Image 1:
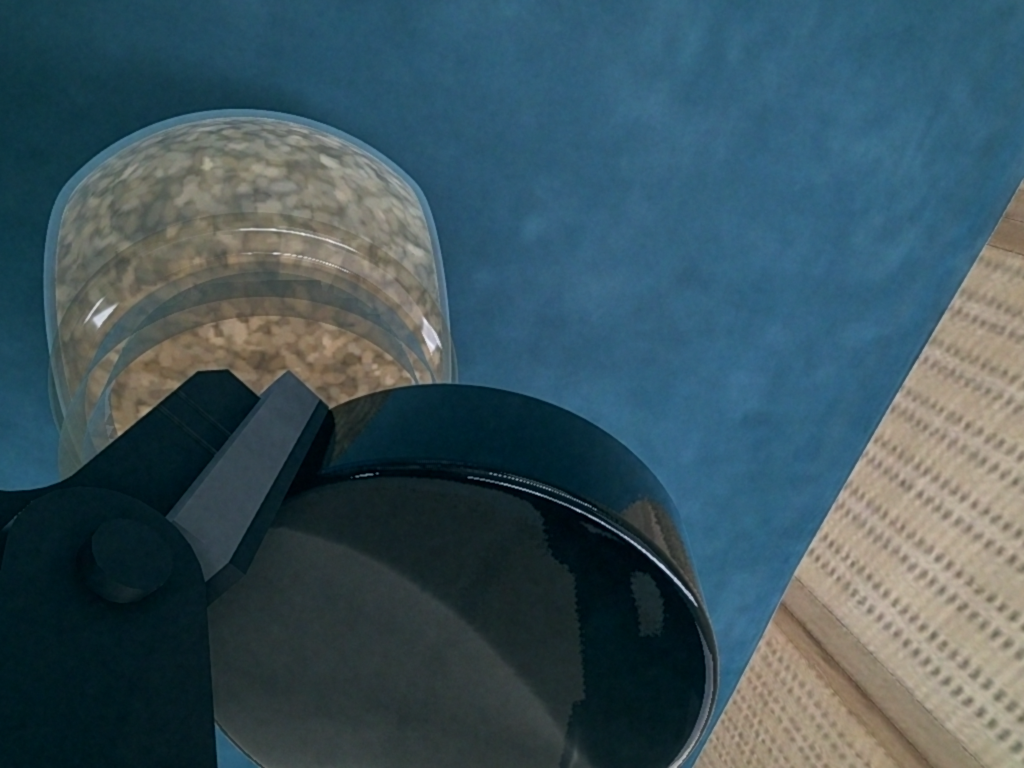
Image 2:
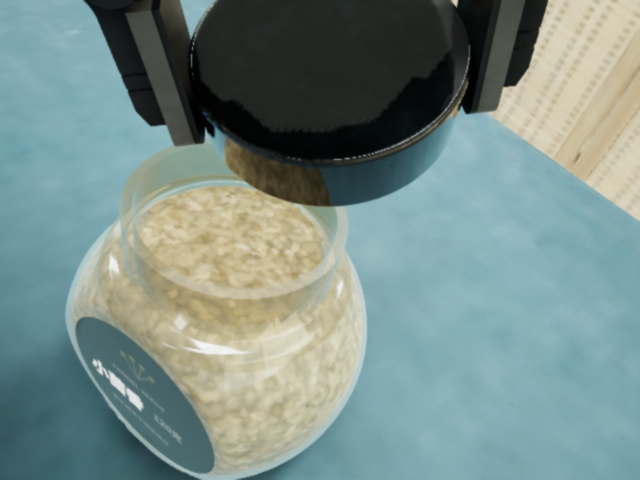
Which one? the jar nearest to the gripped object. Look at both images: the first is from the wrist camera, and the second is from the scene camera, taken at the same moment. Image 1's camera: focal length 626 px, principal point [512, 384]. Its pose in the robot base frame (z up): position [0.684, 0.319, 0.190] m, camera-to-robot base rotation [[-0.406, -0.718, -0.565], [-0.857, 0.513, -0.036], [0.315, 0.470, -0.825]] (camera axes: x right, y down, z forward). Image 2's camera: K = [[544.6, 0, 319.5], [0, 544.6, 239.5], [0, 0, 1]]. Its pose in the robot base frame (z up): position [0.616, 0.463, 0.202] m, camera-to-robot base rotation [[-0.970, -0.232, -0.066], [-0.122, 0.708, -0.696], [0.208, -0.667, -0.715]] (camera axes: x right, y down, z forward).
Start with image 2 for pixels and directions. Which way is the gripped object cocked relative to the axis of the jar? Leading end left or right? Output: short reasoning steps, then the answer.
Leading end at [329, 98]
10 mm back along its center line: [329, 71]
If it were straight, that would be at [338, 63]
The difference has a component of 8.5 px left
At about 4.02 px/mm, that's 8.5 / 4.02 = 2.1 mm
Its back end leans asin(2.1 / 10) = 12° that way, so its leading end points right
Final answer: Right
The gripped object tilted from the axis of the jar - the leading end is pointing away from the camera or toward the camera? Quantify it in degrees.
19° away
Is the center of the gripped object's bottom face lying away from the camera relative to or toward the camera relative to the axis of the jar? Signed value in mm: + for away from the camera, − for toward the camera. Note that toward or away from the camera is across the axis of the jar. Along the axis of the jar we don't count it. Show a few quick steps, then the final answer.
Image 2: leading end at [329, 98], jar at [239, 207]
Image 1: leading end at [463, 578], jar at [275, 468]
Let g be the gap along the axis, d the offset away from image 2's camera, and s the offset to the right in image 2
s ≈ 17.8 mm
In image 2 it looks 32.0 mm out along the axis: 0.72 g + 0.69 d - 0.06 s = 32.0
In image 1 it looks 17.7 mm out along the axis: 0.58 g - 0.5 d + 0.65 s = 17.7
Solving: g = 27.3 mm, d = 19.4 mm
Final answer: 19.4
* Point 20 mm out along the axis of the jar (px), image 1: [276, 549]
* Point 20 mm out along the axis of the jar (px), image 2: [247, 149]
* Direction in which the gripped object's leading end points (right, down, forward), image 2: [0.04, 0.43, 0.90]
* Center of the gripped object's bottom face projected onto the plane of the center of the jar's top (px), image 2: [309, 176]
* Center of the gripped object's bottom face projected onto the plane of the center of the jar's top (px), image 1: [426, 470]
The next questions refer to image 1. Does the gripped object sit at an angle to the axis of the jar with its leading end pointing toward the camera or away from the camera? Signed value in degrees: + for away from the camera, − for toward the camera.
3
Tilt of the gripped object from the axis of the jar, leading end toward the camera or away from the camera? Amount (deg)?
3° away
